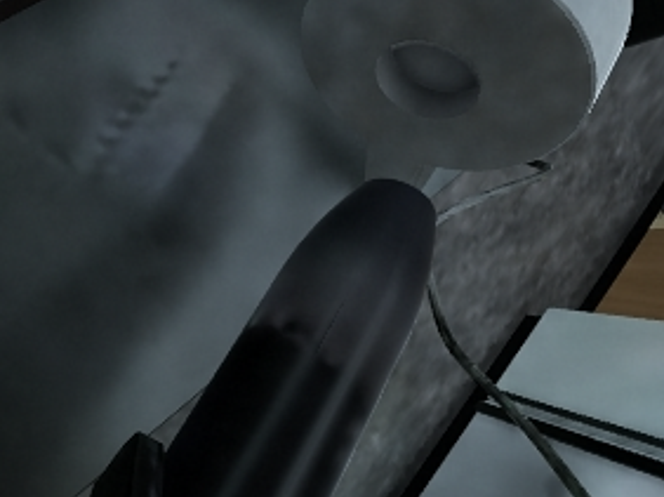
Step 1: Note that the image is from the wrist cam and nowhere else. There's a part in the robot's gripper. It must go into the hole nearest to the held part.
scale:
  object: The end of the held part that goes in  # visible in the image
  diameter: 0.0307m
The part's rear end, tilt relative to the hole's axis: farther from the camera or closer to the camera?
closer

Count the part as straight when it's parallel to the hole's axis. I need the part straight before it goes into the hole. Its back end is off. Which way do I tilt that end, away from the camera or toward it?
Away from the camera.

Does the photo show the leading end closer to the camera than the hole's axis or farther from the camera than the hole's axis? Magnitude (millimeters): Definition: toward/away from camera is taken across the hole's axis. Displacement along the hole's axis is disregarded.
10 mm farther

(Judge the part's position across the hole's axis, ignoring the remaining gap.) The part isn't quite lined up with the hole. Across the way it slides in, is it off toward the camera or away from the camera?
away
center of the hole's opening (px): [424, 82]
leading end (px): [396, 204]
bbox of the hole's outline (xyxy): [375, 40, 479, 119]
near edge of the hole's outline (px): [443, 45]
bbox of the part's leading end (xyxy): [357, 174, 438, 231]
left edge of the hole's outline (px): [376, 62]
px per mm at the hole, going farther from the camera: 2.4
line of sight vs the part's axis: 53 degrees
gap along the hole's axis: 34 mm
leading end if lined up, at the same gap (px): [371, 174]
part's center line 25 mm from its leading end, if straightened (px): [357, 273]
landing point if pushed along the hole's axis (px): [445, 116]
